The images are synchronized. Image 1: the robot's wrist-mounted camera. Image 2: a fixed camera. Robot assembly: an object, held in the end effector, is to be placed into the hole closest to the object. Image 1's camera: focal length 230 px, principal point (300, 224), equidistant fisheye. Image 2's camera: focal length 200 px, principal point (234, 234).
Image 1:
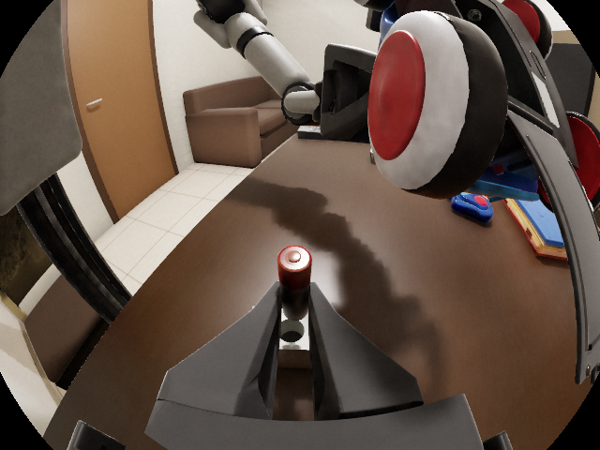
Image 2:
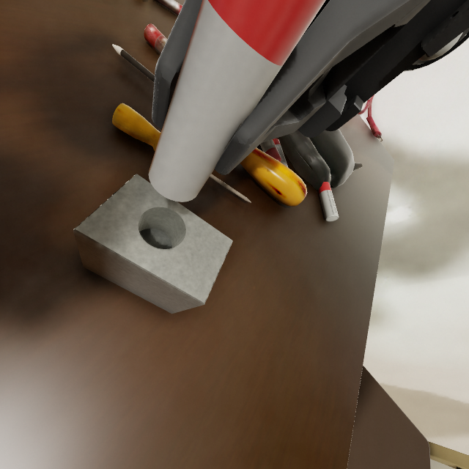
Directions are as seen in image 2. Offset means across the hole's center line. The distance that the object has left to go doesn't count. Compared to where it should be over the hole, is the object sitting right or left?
left
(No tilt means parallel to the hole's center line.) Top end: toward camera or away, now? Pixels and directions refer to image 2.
away
